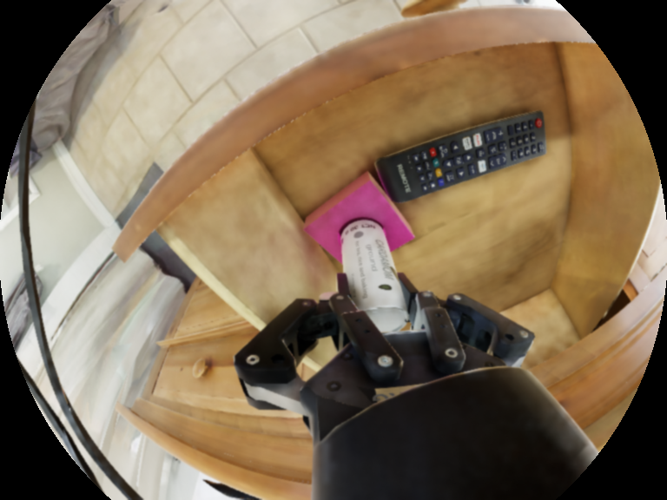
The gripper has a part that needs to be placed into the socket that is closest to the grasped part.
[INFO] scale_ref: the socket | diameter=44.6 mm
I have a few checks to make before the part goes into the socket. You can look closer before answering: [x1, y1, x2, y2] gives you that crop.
[240, 190, 430, 380]
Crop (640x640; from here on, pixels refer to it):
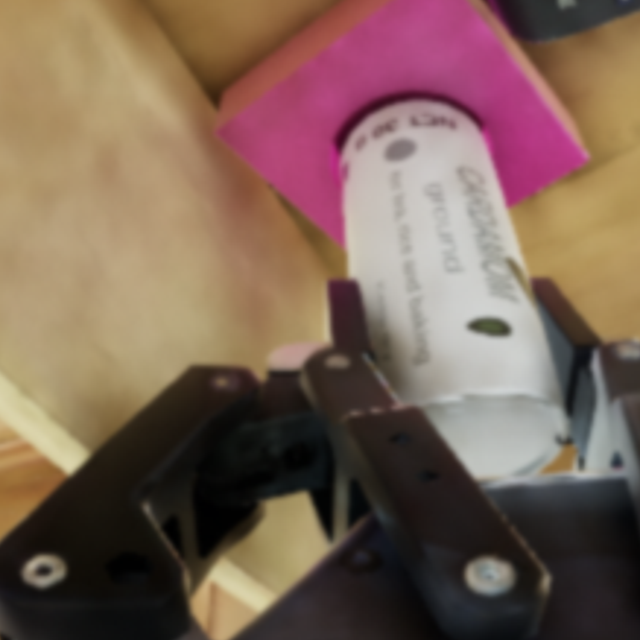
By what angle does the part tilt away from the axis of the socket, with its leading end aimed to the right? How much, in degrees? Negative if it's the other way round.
-3.3
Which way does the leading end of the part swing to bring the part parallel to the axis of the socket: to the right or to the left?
right
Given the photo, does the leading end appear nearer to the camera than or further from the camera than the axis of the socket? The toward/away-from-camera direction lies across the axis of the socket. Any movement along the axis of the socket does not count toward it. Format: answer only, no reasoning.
nearer
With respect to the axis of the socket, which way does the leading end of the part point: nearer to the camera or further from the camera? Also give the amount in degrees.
1.8 degrees nearer
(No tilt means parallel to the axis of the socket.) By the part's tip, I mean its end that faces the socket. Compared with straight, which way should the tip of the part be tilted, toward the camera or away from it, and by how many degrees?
Away from the camera, 1.8°
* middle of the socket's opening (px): [411, 160]
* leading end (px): [413, 160]
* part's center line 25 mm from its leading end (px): [426, 222]
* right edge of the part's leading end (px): [485, 149]
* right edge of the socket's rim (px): [492, 151]
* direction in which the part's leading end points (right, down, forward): [-0.03, -0.65, 0.76]
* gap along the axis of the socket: 2.9 mm
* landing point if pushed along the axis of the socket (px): [412, 153]
